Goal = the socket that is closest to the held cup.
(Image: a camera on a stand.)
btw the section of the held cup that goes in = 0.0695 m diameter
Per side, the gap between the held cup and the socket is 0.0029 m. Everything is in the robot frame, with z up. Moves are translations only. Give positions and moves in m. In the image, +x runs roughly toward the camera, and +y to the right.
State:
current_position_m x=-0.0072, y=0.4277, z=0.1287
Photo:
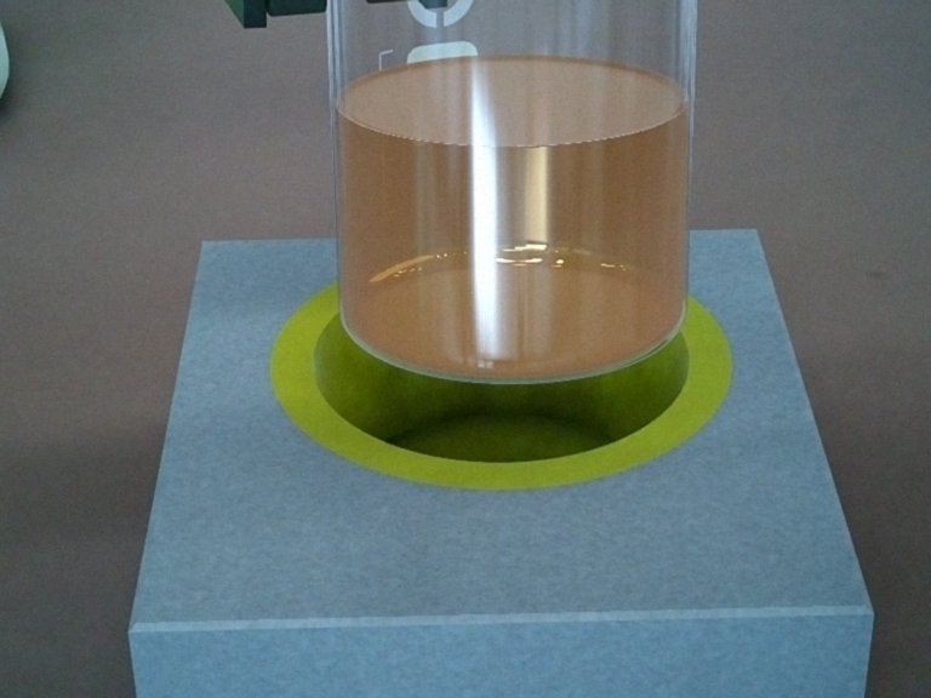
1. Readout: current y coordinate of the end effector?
0.4277
